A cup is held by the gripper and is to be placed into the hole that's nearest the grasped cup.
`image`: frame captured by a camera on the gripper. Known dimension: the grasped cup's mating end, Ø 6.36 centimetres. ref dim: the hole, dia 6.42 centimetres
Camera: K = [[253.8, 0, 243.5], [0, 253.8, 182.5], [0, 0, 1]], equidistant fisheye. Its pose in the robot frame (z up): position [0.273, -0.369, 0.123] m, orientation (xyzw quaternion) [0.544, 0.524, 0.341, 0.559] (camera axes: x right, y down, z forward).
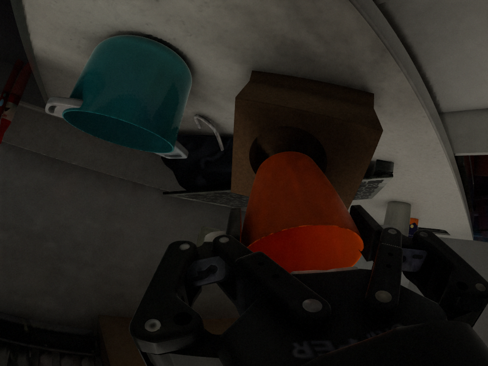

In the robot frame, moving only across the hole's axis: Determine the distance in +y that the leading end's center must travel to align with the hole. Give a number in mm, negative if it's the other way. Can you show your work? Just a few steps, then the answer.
Move right ≈ -2.2 mm, along [0.10, 0.99, 0.03]
Move away from the camera ≈ -9.0 mm, along [0.76, -0.10, 0.64]
y: -2.2 × 0.99 + -9.0 × -0.1 = -1.3 mm
Final answer: -1.3
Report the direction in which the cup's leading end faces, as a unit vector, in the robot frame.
[0.57, -0.30, -0.76]
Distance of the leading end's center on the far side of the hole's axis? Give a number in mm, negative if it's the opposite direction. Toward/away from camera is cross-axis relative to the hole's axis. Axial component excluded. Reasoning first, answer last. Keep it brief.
Leading end at (287, 175), hole at (287, 161)
Gap along the axis ≈ 7.0 mm
Pushed straight in, it lands at (288, 170)
Its miss has a component of 8.8 px away from the camera
Scale that way ≈ 0.98 px/mm
Offset = 8.8 / 0.98 = 9.0 mm
Final answer: 9.0
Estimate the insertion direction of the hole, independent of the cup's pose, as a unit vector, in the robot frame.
[0.64, -0.04, -0.77]
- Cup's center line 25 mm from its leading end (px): (291, 198)
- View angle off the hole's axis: 35 degrees
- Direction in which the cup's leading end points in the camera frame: [0.00, -0.68, 0.73]
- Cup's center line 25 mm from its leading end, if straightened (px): (282, 196)
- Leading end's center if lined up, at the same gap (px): (286, 166)
